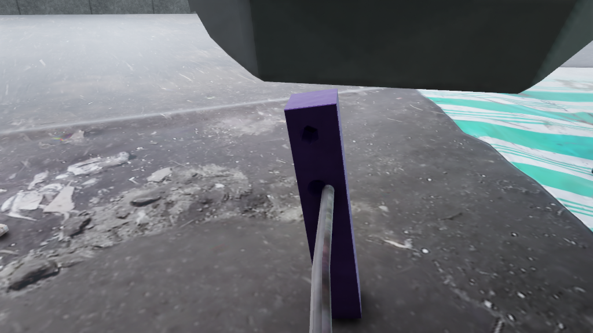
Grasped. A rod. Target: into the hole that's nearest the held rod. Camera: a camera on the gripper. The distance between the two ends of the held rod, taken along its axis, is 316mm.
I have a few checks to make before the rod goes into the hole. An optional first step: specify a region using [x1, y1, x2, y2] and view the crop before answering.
[270, 130, 370, 230]
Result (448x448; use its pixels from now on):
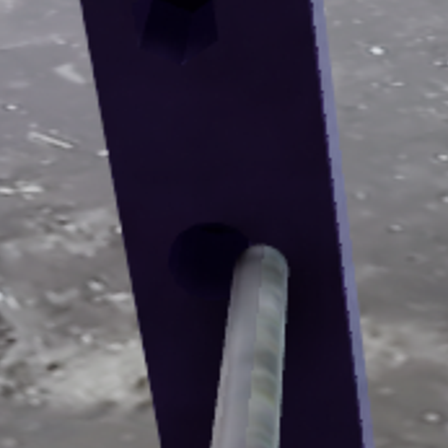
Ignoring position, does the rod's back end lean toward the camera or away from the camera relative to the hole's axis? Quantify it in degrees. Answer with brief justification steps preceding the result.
Leading end at (261, 262)
30 mm back along its center line: (255, 368)
If it were straight, that would be at (252, 382)
The difference has a component of 14.2 px toward the camera
At about 6.87 px/mm, that's 14.2 / 6.87 = 2.1 mm
Its back end leans asin(2.1 / 30) = 4° that way, so its leading end points away from the camera
So: Toward, 4 degrees
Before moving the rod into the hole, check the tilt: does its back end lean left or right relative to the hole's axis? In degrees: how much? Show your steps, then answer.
Leading end at (261, 262)
30 mm back along its center line: (255, 368)
If it were straight, that would be at (252, 382)
The difference has a component of 1.6 px right
At about 8.2 px/mm, that's 1.6 / 8.2 = 0.2 mm
Its back end leans asin(0.2 / 30) = 0° that way
So: 0 degrees
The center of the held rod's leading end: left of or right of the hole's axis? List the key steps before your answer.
Leading end at (261, 262), hole at (212, 261)
Gap along the axis ≈ 0.4 mm
Pushed straight in, it lands at (261, 261)
Its miss has a component of 48.7 px right
Scale that way ≈ 7.19 px/mm
Offset = 48.7 / 7.19 = 6.8 mm
So: Right
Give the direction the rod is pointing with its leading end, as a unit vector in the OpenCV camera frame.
[0.10, -0.38, 0.92]
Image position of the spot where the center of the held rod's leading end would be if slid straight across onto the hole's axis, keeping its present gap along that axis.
(212, 263)
